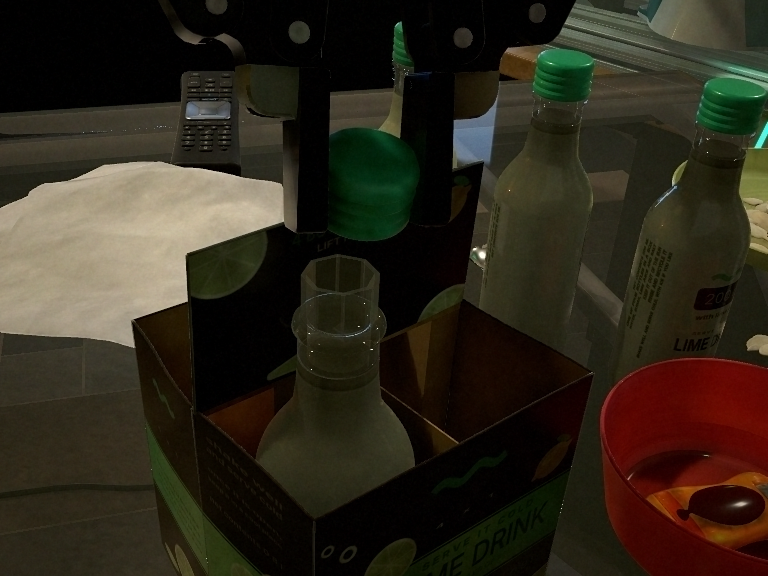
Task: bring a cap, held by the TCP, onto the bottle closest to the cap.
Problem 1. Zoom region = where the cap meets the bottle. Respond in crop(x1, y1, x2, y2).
crop(220, 80, 480, 340)
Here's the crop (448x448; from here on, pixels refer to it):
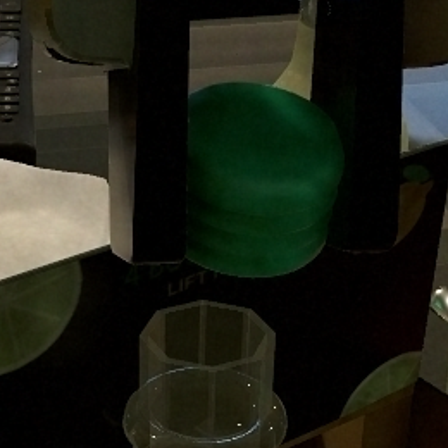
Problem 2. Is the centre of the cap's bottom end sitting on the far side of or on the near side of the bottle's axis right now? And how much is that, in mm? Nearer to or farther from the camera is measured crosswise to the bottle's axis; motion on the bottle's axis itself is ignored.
Far side, 4 mm
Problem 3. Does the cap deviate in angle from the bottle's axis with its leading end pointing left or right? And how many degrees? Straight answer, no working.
Left, 6.7°
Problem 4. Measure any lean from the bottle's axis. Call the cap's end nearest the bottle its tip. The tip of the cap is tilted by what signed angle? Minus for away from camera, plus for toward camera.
-11.6°
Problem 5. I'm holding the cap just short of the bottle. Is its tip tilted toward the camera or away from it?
Away from the camera.
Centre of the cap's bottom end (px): [240, 222]
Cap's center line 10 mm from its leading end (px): [250, 168]
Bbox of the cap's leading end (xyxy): [152, 168, 326, 281]
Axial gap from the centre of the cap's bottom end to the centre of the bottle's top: 17 mm
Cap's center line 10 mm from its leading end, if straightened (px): [242, 160]
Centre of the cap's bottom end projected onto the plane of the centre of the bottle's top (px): [236, 322]
